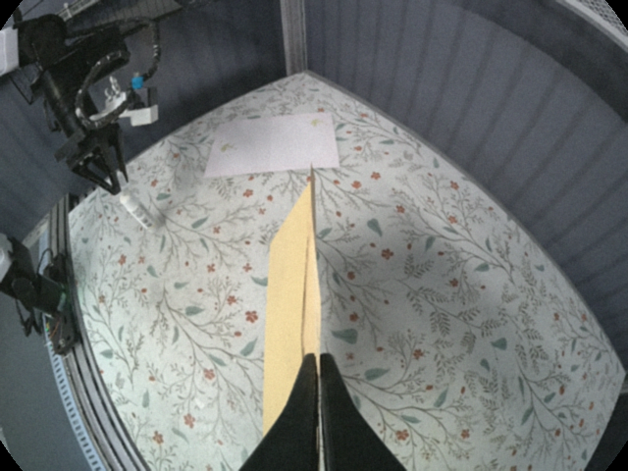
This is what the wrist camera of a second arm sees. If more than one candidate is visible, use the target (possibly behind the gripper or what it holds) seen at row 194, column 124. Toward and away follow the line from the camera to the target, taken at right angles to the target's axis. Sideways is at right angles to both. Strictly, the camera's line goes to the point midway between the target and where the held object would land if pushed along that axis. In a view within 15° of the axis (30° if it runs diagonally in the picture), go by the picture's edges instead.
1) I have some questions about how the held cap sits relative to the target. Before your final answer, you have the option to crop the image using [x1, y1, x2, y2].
[70, 150, 170, 250]
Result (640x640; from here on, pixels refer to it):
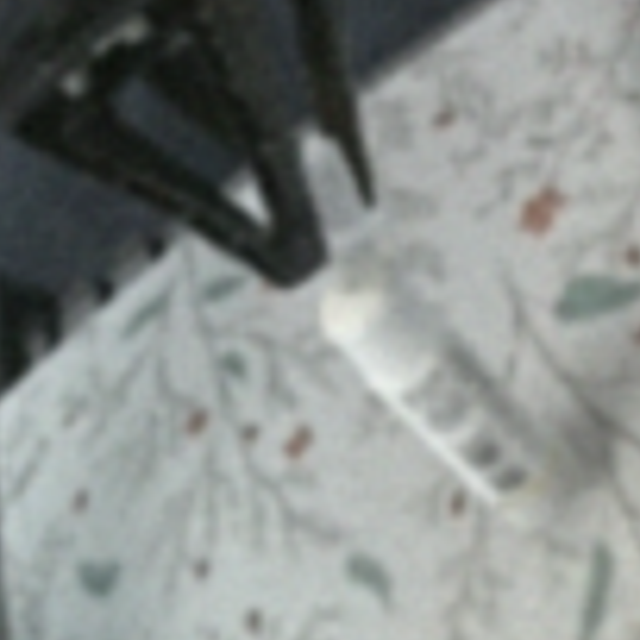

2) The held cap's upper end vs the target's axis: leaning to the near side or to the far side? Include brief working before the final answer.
If it were straight, the held cap would be seen about 57° from end-on
It's seen about 77° from end-on
Its upper end leans 77 - 57 = 20° to the far side, so its bottom points to the near side
Final answer: Far side

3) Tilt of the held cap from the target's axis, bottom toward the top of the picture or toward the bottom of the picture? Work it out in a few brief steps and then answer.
Bottom at (333, 264)
10 mm back along its center line: (314, 226)
If it were straight, that would be at (309, 237)
The difference has a component of 11.2 px toward the top of the picture
At about 4.46 px/mm, that's 11.2 / 4.46 = 2.5 mm
Its upper end leans asin(2.5 / 10) = 14° that way, so its bottom points toward the bottom of the picture
Final answer: Down
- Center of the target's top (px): (351, 286)
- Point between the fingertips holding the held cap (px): (331, 239)
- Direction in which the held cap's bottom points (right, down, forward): [0.14, 0.77, 0.62]
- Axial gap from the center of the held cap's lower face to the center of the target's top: 7.7 mm
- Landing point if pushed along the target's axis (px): (351, 285)
